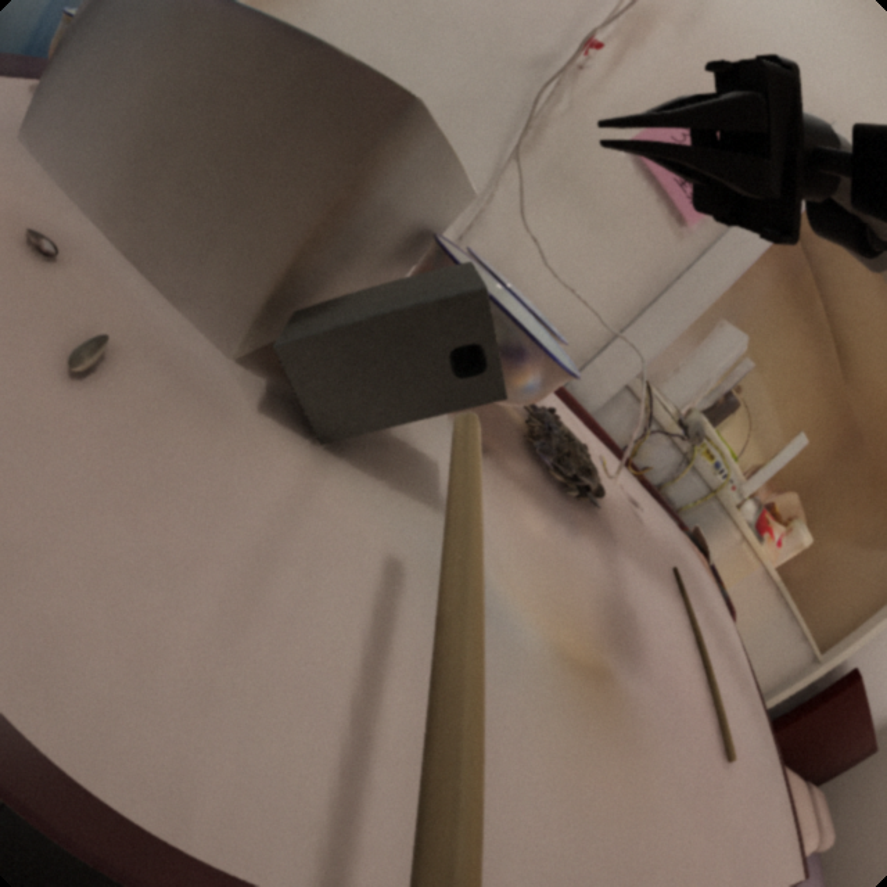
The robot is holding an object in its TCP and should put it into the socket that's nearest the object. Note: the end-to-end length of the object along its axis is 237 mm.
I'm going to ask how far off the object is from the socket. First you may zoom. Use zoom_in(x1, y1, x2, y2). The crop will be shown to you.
zoom_in(340, 320, 530, 510)
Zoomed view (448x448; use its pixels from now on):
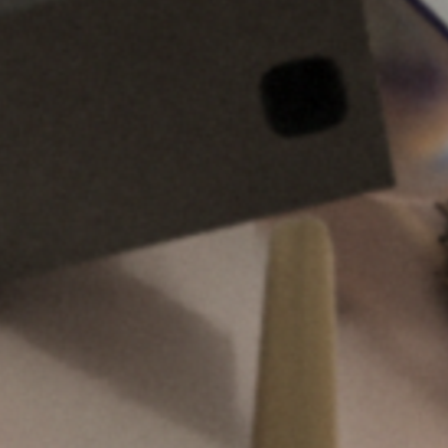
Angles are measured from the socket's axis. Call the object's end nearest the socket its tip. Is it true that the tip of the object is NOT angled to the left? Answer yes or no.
yes
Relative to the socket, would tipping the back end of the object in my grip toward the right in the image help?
Yes
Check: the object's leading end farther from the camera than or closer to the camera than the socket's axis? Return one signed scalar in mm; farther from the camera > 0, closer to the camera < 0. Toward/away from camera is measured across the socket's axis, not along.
+0.4
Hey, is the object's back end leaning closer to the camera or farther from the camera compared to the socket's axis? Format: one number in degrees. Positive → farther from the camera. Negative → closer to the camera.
-10
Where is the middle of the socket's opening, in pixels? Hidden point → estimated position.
(304, 97)
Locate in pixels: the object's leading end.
(301, 240)
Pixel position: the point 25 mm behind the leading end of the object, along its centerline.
(298, 363)
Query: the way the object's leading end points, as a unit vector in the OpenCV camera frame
[0.06, -0.50, 0.86]
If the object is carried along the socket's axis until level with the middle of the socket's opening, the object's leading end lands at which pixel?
(271, 108)
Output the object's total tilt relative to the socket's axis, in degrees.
12°
